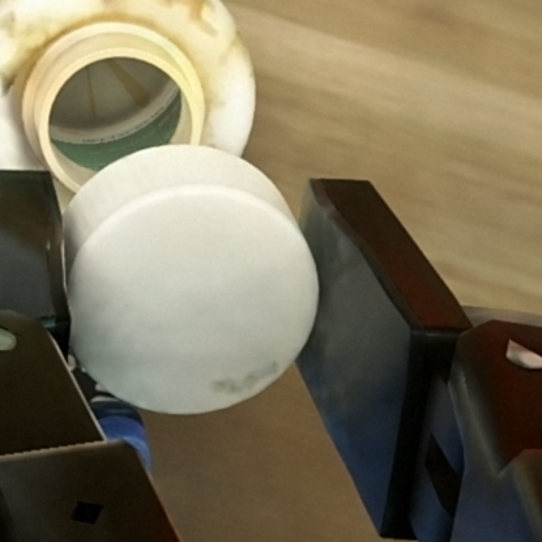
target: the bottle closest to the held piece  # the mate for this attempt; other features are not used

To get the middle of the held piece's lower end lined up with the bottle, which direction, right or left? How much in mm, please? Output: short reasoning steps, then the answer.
Leading end at (173, 258), bottle at (119, 127)
Gap along the axis ≈ 33.1 mm
Pushed straight on, it lands at (145, 184)
Its miss has a component of 26.4 px right
Scale that way ≈ 7.64 px/mm
Offset = 26.4 / 7.64 = 3.5 mm
Answer: 3.5 mm left

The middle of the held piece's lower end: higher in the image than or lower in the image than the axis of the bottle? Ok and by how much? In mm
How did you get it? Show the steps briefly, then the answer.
Leading end at (173, 258), bottle at (119, 127)
Gap along the axis ≈ 33.1 mm
Pushed straight on, it lands at (145, 184)
Its miss has a component of 56.6 px down in the image
Scale that way ≈ 7.42 px/mm
Offset = 56.6 / 7.42 = 7.6 mm
Answer: 7.6 mm lower

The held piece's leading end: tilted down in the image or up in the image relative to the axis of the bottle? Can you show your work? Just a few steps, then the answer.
Leading end at (173, 258)
10 mm back along its center line: (189, 300)
If it were straight, that would be at (184, 286)
The difference has a component of 14.6 px down in the image
At about 9.23 px/mm, that's 14.6 / 9.23 = 1.6 mm
Its back end leans asin(1.6 / 10) = 9° that way, so its leading end points up in the image
Answer: up

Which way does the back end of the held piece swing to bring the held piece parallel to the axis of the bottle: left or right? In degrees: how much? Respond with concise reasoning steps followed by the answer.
Leading end at (173, 258)
10 mm back along its center line: (189, 300)
If it were straight, that would be at (184, 286)
The difference has a component of 5.3 px right
At about 9.66 px/mm, that's 5.3 / 9.66 = 0.5 mm
Its back end leans asin(0.5 / 10) = 3° that way, so its leading end points left
Answer: 3° left
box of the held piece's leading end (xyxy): [50, 143, 296, 367]
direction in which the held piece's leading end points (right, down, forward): [-0.02, -0.32, 0.95]
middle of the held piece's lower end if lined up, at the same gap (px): (143, 191)
